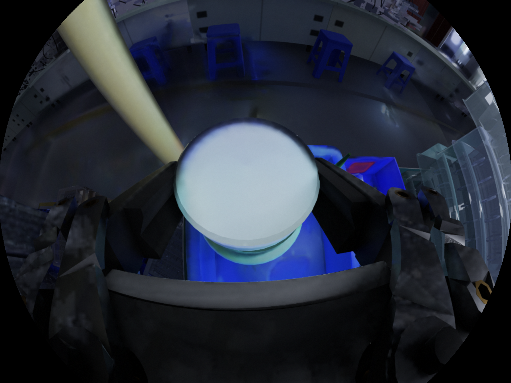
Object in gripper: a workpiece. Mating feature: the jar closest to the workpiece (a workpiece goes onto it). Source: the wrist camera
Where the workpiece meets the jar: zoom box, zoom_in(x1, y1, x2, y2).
zoom_in(120, 100, 330, 310)
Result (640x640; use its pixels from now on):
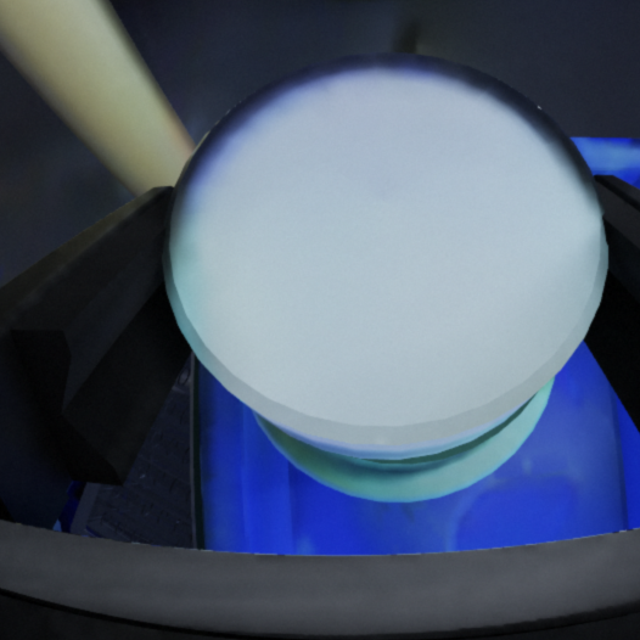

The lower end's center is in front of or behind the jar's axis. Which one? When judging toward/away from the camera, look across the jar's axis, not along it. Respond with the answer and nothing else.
Behind

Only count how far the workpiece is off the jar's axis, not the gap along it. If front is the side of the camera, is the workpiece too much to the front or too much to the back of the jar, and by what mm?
Too much to the back, 3.7 mm.

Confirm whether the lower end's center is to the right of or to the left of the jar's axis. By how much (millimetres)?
Left, 2.7 mm

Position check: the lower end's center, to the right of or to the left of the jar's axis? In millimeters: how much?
Left, 2.7 mm

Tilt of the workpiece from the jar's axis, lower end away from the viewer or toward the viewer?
Toward

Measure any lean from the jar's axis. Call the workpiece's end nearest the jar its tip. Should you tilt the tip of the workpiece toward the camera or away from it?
away

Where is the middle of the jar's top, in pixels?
(400, 293)

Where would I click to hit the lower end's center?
(385, 263)

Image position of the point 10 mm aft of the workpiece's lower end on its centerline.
(384, 234)

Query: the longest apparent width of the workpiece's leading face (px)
374 px

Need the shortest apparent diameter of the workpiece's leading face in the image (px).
339 px

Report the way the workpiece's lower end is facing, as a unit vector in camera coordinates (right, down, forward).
[-0.03, 0.42, 0.91]

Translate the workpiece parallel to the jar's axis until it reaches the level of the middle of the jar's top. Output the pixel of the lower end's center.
(386, 273)

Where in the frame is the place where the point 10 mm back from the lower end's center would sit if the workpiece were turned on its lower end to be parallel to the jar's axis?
(385, 241)
